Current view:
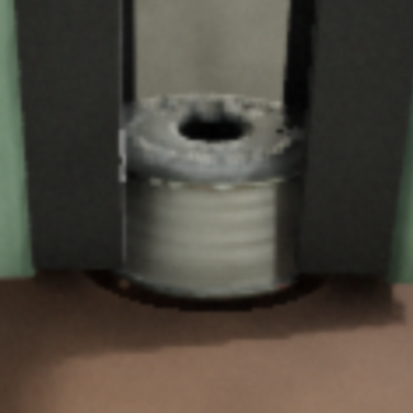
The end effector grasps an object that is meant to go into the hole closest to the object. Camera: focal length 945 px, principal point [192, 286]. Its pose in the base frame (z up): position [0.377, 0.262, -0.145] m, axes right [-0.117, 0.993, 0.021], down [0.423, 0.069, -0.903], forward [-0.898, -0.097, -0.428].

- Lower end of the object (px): [207, 246]
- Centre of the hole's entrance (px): [206, 254]
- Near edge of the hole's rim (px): [204, 311]
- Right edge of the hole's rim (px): [334, 257]
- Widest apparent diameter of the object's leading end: 233 px
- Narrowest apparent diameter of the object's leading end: 109 px
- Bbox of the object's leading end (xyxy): [91, 198, 324, 306]
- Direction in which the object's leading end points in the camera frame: [-0.02, 0.87, 0.50]
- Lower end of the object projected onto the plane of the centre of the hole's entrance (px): [207, 260]
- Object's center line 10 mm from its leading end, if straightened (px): [210, 144]
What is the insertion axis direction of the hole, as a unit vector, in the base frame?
[0.00, 0.00, -1.00]
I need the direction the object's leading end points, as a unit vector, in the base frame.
[-0.08, -0.01, -1.00]
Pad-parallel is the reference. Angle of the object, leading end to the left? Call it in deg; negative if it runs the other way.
0.0
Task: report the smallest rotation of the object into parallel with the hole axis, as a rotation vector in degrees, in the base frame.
[1, -5, 0]
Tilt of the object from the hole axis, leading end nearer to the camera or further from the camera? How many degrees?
Further, 4.6°
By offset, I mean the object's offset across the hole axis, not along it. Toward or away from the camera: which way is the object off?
Toward the camera
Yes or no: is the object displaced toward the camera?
Yes
